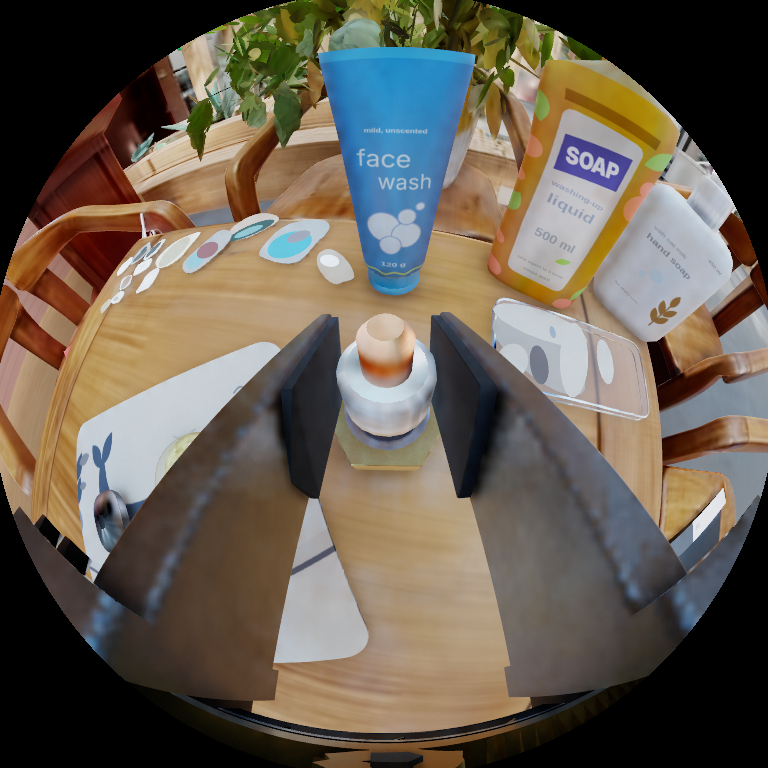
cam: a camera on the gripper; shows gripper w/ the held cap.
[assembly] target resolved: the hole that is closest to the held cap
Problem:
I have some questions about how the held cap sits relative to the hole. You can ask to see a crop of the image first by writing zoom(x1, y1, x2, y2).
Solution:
zoom(270, 270, 510, 510)
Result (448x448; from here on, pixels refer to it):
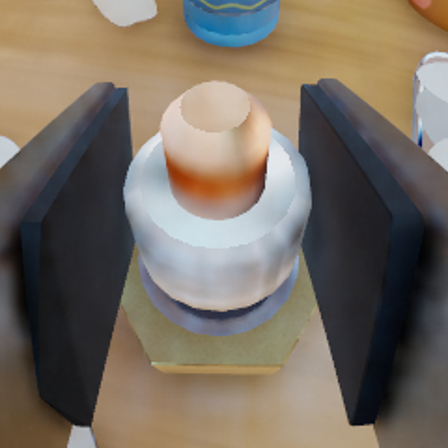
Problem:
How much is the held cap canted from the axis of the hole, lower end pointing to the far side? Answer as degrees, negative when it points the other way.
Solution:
-9
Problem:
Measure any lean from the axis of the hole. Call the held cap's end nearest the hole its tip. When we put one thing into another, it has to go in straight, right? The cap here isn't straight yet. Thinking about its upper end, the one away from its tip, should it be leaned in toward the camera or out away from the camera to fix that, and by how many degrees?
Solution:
In toward the camera, 9 degrees.
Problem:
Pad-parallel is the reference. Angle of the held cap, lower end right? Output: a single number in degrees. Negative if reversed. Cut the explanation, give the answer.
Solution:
1
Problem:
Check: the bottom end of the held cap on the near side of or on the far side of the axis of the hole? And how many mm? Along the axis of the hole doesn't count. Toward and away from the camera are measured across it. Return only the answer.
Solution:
5.2 mm to the near side
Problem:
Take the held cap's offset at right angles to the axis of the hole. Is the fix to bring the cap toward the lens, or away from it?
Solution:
Away from the lens, 5.2 mm.
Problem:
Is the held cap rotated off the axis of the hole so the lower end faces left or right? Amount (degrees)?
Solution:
0 deg
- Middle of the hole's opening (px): [218, 255]
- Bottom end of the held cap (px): [219, 234]
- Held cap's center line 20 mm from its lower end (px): [217, 174]
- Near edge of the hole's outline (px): [220, 320]
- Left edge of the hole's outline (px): [153, 257]
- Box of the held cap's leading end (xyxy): [139, 168, 299, 310]
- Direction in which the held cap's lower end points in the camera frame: [0.03, 0.51, 0.86]
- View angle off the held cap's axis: 28 deg
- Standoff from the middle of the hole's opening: 31.2 mm
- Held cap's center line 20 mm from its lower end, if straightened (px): [218, 191]
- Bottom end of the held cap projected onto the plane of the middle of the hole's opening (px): [220, 275]
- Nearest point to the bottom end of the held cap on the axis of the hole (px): [217, 209]
